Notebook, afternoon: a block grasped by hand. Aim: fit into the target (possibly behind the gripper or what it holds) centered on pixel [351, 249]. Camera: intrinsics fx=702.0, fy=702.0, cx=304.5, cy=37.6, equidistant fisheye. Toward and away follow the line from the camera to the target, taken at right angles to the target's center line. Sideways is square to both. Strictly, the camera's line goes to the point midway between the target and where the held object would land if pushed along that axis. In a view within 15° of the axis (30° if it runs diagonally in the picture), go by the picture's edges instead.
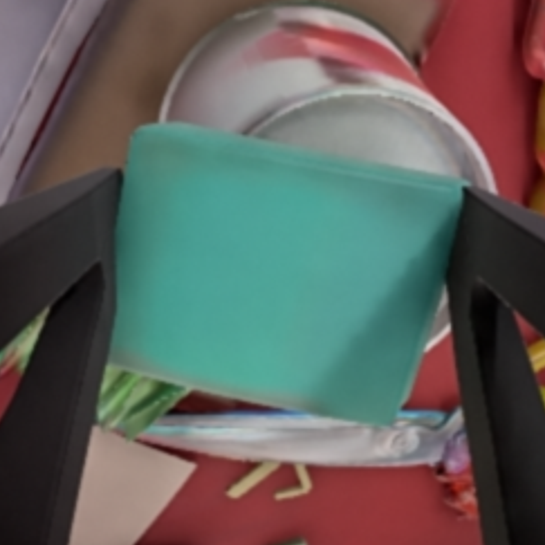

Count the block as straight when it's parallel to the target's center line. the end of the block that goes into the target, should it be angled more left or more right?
left
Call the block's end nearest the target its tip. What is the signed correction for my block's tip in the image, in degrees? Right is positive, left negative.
-8°
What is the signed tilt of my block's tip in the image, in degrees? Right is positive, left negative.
8°
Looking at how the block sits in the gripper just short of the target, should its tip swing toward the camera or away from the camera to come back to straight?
Its tip should swing 5° toward the camera.
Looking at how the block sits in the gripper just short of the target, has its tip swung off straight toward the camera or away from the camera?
Its tip has swung 5° away from the camera.
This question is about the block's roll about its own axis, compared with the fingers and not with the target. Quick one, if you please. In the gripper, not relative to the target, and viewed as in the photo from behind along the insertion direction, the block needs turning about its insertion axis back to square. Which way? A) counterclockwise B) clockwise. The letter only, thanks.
A
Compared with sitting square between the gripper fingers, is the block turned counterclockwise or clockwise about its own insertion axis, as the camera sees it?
Clockwise
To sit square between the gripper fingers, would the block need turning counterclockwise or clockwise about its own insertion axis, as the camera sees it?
Counterclockwise
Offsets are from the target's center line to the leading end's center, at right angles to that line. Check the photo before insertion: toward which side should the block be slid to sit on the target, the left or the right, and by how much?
The right, 10.1 mm
